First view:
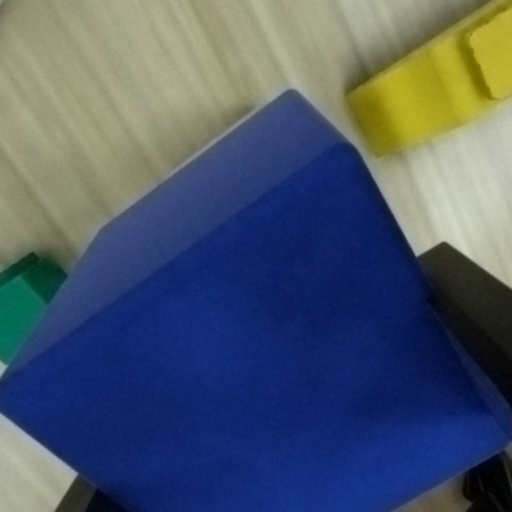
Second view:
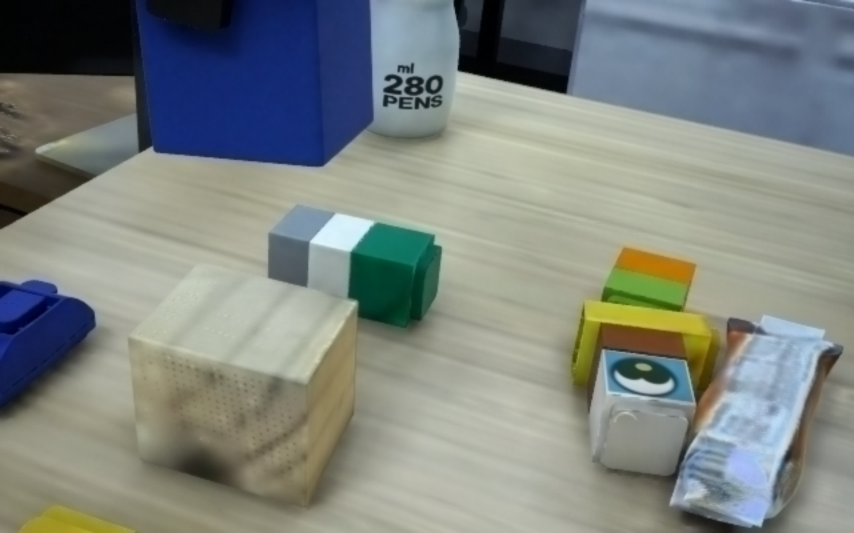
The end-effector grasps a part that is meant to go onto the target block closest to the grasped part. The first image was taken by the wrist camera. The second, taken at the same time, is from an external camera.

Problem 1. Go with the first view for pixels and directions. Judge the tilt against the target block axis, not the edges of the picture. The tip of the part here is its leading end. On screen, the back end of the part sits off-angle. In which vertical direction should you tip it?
Up
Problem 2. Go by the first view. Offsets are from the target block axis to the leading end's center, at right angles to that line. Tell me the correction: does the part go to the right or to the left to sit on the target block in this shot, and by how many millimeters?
To the right, 2.7 millimeters
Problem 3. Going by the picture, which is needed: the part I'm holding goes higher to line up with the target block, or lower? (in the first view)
lower
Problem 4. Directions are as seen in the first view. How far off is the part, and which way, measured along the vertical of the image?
6.2 mm toward the top
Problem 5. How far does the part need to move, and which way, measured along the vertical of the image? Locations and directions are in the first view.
6.2 mm toward the bottom
